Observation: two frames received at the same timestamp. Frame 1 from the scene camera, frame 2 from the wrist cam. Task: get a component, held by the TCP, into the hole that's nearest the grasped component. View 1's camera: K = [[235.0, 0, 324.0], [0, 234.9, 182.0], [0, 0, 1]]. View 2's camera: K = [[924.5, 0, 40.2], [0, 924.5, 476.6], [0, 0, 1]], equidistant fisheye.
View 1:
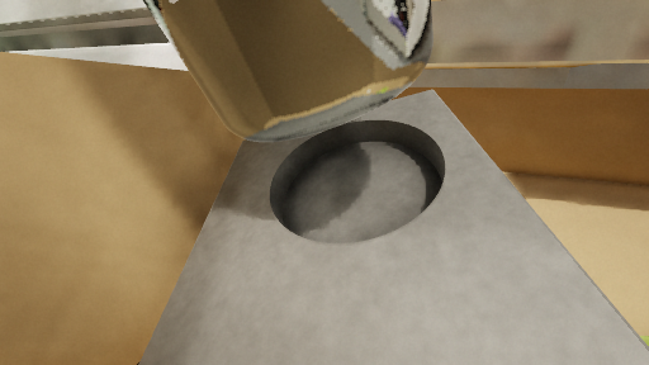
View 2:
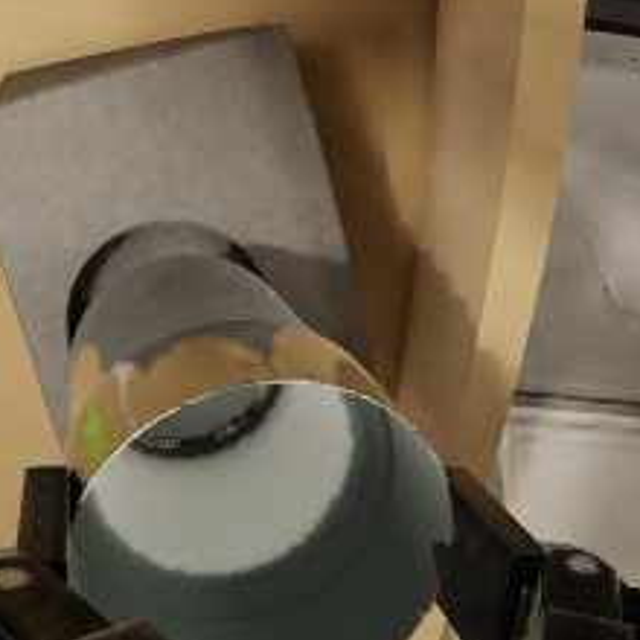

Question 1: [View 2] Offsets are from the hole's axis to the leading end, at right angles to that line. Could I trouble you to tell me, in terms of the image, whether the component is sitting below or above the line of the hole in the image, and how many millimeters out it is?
Below, 3.4 mm
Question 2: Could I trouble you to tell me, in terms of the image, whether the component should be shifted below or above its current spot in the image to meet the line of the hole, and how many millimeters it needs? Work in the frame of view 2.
Above, 3.4 mm
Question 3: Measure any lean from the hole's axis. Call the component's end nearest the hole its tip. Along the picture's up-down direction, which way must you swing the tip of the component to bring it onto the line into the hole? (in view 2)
Downward
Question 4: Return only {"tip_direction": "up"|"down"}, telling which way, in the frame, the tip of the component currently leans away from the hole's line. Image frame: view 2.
{"tip_direction": "up"}
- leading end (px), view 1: (328, 101)
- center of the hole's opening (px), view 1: (349, 167)
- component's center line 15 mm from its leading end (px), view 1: (309, 47)
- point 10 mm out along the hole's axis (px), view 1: (342, 144)
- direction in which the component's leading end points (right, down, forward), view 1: [0.34, 0.78, 0.52]
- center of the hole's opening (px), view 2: (171, 326)
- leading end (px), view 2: (181, 356)
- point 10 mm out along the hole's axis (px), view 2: (172, 333)
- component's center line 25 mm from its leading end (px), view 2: (197, 395)
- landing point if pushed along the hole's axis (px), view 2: (177, 338)
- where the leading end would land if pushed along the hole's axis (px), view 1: (345, 161)
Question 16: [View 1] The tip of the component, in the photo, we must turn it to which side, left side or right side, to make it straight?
left
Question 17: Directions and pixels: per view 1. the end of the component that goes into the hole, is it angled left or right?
right
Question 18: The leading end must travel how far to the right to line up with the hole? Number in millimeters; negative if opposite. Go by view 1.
+0.5
